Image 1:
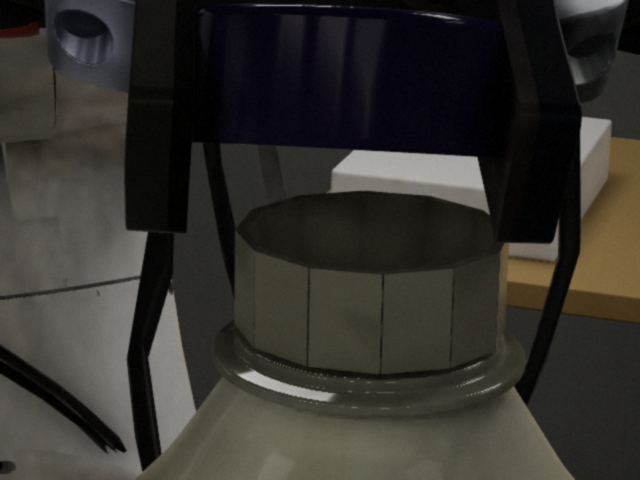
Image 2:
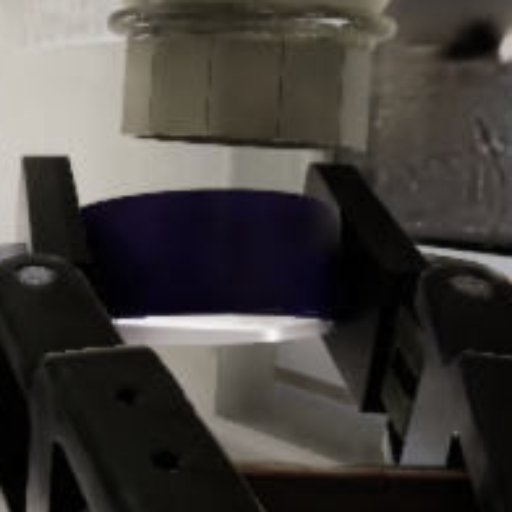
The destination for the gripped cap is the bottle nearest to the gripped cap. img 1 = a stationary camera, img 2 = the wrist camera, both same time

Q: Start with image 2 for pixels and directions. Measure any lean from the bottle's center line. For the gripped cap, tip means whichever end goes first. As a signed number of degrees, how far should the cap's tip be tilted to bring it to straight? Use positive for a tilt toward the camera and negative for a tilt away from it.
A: +14°
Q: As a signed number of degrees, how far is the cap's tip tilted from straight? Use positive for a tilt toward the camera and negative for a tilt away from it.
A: -14°
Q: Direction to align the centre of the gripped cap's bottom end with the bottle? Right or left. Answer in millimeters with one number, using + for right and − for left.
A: +5.7
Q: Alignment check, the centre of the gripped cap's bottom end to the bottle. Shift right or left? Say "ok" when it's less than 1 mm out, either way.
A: Right
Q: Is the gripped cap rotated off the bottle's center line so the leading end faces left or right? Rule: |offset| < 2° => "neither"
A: Left
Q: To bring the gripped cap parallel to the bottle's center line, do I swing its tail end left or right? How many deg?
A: Left, 6°
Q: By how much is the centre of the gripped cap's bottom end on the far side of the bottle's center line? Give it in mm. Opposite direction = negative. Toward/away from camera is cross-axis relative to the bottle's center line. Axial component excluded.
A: +2.6
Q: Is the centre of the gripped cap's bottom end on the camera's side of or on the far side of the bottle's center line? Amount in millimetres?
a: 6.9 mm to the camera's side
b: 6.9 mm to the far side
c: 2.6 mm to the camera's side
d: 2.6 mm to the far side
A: d
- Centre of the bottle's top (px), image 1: (373, 229)
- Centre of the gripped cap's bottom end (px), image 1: (339, 151)
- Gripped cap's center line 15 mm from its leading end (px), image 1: (344, 31)
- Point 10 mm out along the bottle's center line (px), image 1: (375, 154)
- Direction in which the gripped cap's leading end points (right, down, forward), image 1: [-0.04, 1.00, 0.05]
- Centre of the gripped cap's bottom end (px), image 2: (197, 217)
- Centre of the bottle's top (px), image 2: (240, 143)
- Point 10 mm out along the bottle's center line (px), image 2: (236, 211)
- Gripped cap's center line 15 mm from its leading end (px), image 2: (200, 318)
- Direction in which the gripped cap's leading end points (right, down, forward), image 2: [0.02, -0.96, 0.29]
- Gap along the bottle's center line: 11.5 mm
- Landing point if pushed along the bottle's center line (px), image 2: (201, 141)
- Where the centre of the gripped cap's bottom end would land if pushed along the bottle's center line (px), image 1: (337, 238)
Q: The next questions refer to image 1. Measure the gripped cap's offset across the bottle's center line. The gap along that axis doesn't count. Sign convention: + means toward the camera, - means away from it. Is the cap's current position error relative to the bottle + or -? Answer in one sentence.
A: The error is +.
